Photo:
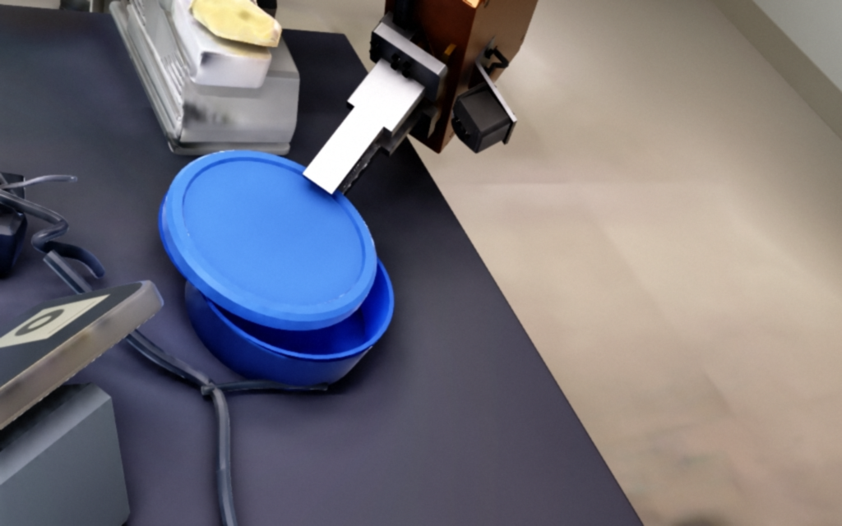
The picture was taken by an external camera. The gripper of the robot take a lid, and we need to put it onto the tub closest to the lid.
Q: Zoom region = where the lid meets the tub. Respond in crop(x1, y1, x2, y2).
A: crop(0, 50, 460, 510)
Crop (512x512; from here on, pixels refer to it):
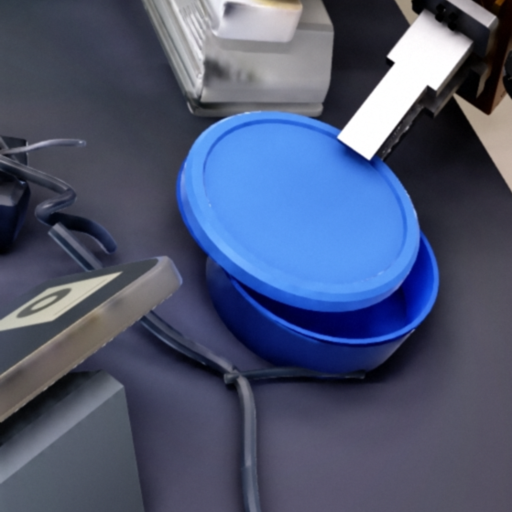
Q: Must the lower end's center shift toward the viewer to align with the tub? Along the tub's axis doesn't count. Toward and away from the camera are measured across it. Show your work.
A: Lower end at [301, 212], tub at [328, 249]
Gap along the axis ≈ 1.1 mm
Pushed straight on, it lands at [300, 214]
Its miss has a component of 20.4 px away from the viewer
Scale that way ≈ 1.76 px/mm
Offset = 20.4 / 1.76 = 11.6 mm
Answer: Yes
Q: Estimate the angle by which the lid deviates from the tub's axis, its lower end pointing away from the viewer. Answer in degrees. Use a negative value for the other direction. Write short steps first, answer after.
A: Lower end at [301, 212]
10 mm back along its center line: [309, 194]
If it were straight, that would be at [308, 194]
The difference has a component of 0.1 px away from the viewer
At about 1.72 px/mm, that's 0.1 / 1.72 = 0.1 mm
Its back end leans asin(0.1 / 10) = 1° that way, so its lower end points toward the viewer
Answer: -1
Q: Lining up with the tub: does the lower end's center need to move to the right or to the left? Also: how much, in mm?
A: Right, 15.4 mm
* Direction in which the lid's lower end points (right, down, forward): [-0.40, 0.67, 0.63]
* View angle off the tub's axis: 47°
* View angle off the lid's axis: 48°
